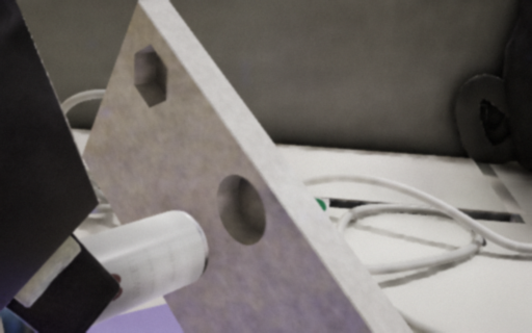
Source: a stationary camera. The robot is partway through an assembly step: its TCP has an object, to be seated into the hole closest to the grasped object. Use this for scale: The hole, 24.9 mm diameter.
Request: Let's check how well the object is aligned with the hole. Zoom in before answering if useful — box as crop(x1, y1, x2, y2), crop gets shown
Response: crop(80, 93, 320, 333)
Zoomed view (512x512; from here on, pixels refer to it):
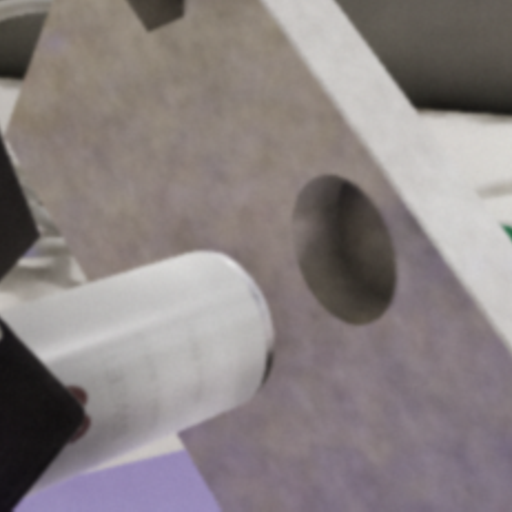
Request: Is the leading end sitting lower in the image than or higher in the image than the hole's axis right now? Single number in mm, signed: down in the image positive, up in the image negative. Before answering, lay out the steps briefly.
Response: Leading end at (226, 324), hole at (341, 250)
Gap along the axis ≈ 21.7 mm
Pushed straight in, it lands at (333, 283)
Its miss has a component of 27.9 px down in the image
Scale that way ≈ 6.19 px/mm
Offset = 27.9 / 6.19 = 4.5 mm
=> 4.5
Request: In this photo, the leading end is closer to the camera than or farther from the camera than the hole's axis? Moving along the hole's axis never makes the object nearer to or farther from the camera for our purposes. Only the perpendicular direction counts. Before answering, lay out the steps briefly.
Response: Leading end at (226, 324), hole at (341, 250)
Gap along the axis ≈ 21.7 mm
Pushed straight in, it lands at (333, 283)
Its miss has a component of 18.7 px farther from the camera
Scale that way ≈ 3.79 px/mm
Offset = 18.7 / 3.79 = 4.9 mm
=> farther
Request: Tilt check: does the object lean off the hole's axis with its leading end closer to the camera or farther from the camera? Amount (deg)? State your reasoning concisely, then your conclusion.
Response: If it were straight, the object would be seen about 58° from end-on
It's seen about 53° from end-on
Its rear end leans 58 - 53 = 5° closer to the camera, so its leading end points farther from the camera
=> farther, 5°
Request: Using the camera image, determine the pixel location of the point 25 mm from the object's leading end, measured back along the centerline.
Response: (87, 375)
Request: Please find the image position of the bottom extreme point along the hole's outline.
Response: (368, 324)
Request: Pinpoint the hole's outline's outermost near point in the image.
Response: (388, 232)
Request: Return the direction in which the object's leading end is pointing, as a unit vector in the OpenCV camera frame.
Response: [0.66, -0.18, 0.73]
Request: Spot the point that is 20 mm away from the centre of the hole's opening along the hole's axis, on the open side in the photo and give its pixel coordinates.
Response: (242, 286)
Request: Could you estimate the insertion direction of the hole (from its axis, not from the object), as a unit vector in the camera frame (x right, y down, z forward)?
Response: [0.71, -0.22, 0.67]
